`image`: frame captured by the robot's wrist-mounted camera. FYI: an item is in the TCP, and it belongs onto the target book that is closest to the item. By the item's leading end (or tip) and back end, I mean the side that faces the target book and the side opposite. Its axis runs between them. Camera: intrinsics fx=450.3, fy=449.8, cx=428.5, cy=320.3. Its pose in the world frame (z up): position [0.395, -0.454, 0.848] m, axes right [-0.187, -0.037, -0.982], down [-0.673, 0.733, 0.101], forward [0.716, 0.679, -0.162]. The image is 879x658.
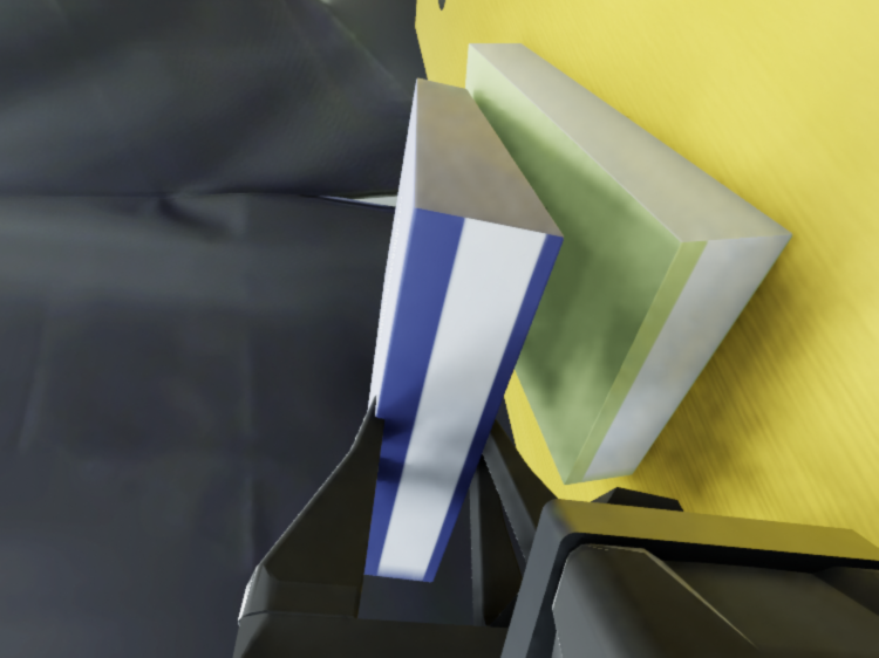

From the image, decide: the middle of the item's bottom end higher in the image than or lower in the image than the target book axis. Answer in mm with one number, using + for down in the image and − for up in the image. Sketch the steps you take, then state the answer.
Leading end at (454, 273), target book at (508, 231)
Gap along the axis ≈ 43.2 mm
Pushed straight on, it lands at (528, 266)
Its miss has a component of 36.3 px down in the image
Scale that way ≈ 1.68 px/mm
Offset = 36.3 / 1.68 = 21.6 mm
=> 21.6
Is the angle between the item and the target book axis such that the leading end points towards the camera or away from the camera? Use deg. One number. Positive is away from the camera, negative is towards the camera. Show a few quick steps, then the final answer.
If it were straight, the item would be seen about 77° from end-on
It's seen about 81° from end-on
Its back end leans 81 - 77 = 4° away from the camera, so its leading end points towards the camera
=> -4
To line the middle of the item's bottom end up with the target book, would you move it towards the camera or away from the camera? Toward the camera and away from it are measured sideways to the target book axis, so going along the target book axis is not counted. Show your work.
Leading end at (454, 273), target book at (508, 231)
Gap along the axis ≈ 43.2 mm
Pushed straight on, it lands at (528, 266)
Its miss has a component of 18.2 px towards the camera
Scale that way ≈ 0.61 px/mm
Offset = 18.2 / 0.61 = 29.8 mm
=> away
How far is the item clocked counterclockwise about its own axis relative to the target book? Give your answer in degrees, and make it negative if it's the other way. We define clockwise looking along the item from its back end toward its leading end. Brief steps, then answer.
Across its leading end, its midline runs from (428, 377) to (492, 126)
Matched to the target book, that would run from (428, 365) to (495, 132)
So it's rolled about 8° counterclockwise
=> 8
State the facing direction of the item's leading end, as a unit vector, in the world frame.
[-0.19, 0.16, -0.97]
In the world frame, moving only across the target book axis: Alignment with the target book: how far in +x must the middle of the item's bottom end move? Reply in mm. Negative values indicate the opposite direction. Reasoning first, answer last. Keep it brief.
Move down in the image ≈ -21.6 mm, along [-0.58, 0.82, 0.00]
Move away from the camera ≈ 29.8 mm, along [0.82, 0.58, 0.00]
x: -21.6 × -0.58 + 29.8 × 0.82 = 37.0 mm
=> 37.0
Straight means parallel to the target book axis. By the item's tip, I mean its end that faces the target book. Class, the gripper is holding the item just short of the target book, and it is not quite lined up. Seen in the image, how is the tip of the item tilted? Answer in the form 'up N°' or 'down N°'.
down 14°
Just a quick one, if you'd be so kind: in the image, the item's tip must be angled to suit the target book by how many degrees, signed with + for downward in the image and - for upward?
-14°
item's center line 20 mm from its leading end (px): (419, 267)
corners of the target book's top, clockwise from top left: (468, 42), (683, 241), (562, 486), (452, 228)
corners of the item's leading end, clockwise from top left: (467, 88), (570, 241), (433, 582), (425, 280)
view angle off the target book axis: 70 degrees
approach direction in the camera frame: [0.98, -0.10, 0.16]
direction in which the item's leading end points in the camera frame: [0.98, 0.15, 0.12]
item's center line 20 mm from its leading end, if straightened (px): (419, 276)
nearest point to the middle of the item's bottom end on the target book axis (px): (441, 236)
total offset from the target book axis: 36.8 mm
